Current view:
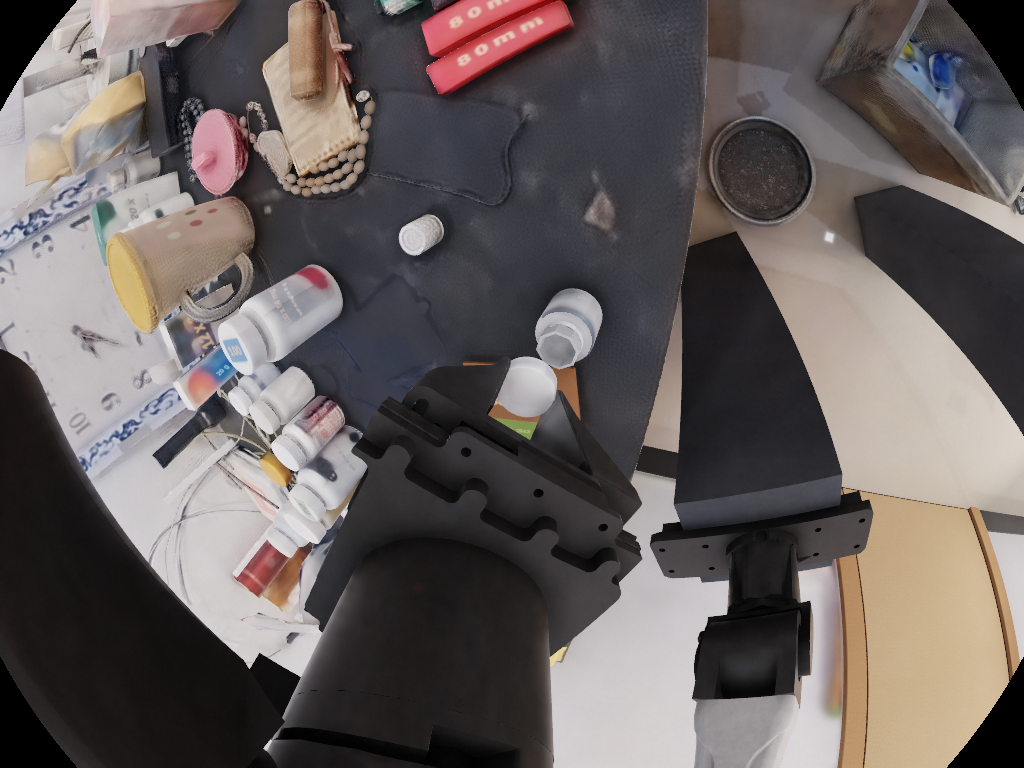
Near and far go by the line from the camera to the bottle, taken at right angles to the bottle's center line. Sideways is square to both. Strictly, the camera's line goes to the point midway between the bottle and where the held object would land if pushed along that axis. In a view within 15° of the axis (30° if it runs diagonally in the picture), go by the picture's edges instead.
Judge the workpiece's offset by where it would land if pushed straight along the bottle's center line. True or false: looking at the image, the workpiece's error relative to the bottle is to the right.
False
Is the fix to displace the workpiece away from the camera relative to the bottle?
No
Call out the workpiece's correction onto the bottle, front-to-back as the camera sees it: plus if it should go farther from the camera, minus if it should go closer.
-8.7 mm
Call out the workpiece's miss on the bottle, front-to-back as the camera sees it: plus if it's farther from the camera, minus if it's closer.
+8.7 mm
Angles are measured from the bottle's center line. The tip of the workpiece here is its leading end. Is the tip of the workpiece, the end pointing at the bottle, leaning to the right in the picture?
No
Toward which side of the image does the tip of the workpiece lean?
Left
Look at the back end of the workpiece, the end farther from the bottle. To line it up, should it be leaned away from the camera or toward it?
Away
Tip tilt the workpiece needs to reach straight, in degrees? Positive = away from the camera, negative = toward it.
-9.3°
